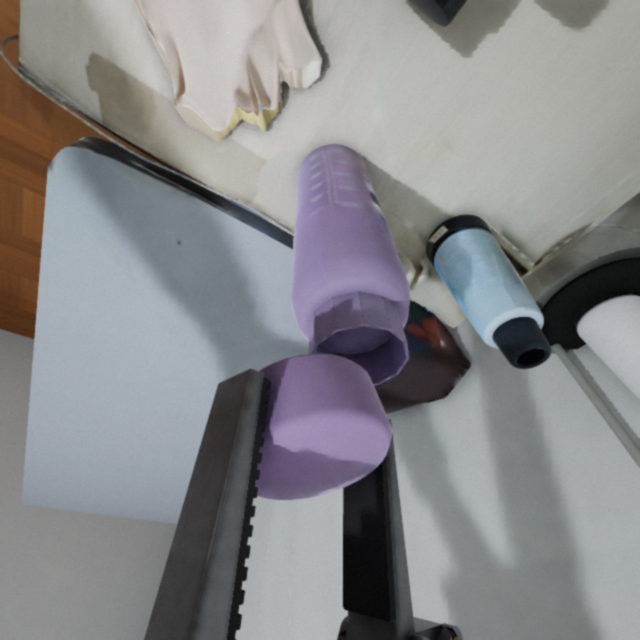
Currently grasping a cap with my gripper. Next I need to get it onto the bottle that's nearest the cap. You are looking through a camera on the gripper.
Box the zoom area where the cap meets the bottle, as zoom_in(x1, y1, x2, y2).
zoom_in(120, 180, 460, 520)
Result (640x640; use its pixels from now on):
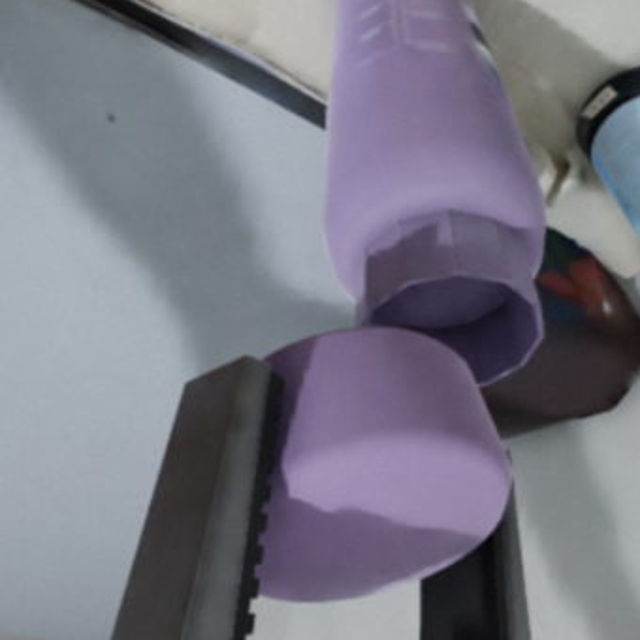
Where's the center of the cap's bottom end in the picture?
[345, 416]
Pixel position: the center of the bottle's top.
[450, 338]
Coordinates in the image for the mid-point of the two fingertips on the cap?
[366, 403]
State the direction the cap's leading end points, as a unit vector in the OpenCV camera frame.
[-0.22, -0.64, 0.73]
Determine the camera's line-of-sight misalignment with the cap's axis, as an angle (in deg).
56 degrees
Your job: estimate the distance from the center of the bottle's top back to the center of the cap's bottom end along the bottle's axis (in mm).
31 mm
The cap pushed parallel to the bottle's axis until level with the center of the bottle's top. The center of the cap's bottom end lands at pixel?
[346, 308]
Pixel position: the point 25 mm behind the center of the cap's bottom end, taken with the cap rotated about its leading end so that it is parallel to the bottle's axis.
[345, 535]
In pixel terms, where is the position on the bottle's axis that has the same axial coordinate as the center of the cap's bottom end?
[466, 443]
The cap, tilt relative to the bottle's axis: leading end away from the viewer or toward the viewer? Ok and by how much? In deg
away, 2 degrees
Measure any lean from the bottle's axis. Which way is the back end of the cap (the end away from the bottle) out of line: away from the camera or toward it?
Toward it
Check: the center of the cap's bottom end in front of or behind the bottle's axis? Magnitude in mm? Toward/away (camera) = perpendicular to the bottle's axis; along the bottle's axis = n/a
in front, 15 mm
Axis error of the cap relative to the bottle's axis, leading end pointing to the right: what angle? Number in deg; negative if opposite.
-11
